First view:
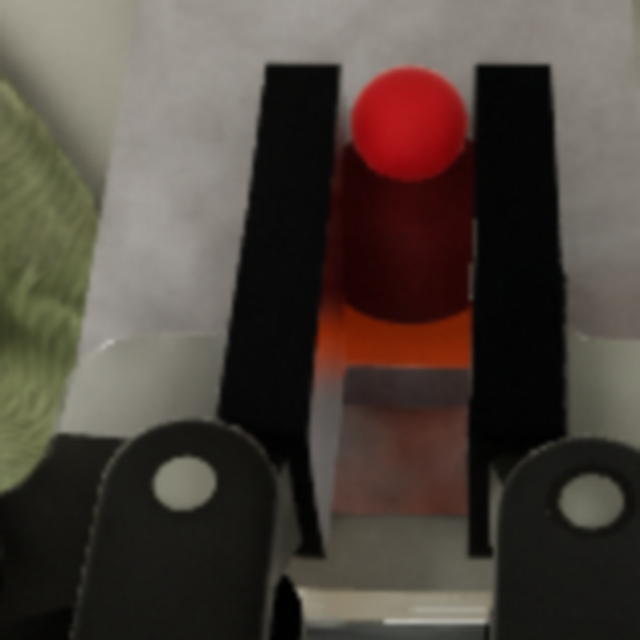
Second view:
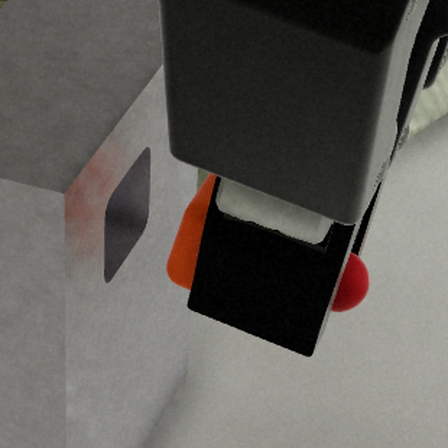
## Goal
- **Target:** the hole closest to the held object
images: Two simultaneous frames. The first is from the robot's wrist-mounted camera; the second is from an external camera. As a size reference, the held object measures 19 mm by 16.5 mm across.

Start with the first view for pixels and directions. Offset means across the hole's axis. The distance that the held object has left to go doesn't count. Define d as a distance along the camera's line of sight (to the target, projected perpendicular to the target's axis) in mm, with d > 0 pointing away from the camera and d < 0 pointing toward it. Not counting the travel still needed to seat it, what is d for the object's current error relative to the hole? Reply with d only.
-2.8
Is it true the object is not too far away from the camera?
Yes
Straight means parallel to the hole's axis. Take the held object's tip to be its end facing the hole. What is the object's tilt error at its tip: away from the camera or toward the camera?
The tip is off by 13° toward the camera.
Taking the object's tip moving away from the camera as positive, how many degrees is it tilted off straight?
-13°
